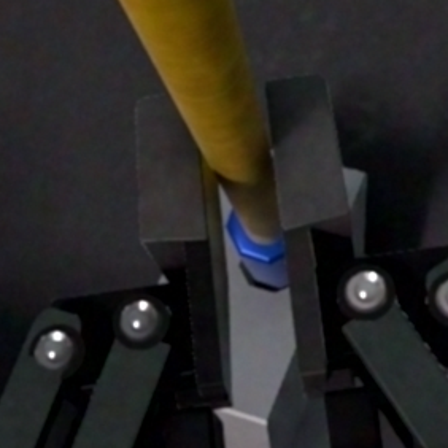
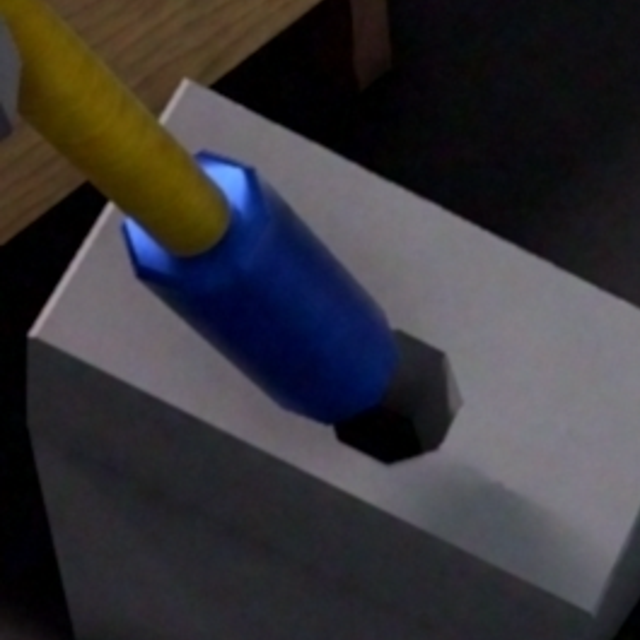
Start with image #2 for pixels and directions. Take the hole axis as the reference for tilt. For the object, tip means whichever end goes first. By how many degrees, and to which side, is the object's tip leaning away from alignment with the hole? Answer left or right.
25 degrees, right
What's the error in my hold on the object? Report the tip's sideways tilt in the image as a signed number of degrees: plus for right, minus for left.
25°
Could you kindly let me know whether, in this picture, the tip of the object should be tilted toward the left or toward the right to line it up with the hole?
The tip should be tilted toward the left.
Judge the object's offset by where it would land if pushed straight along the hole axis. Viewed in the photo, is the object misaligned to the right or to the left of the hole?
Left
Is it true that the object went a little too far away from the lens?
No
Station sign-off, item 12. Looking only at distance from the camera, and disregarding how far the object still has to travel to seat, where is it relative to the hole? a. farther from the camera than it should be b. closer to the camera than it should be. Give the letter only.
b
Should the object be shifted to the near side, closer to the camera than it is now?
No
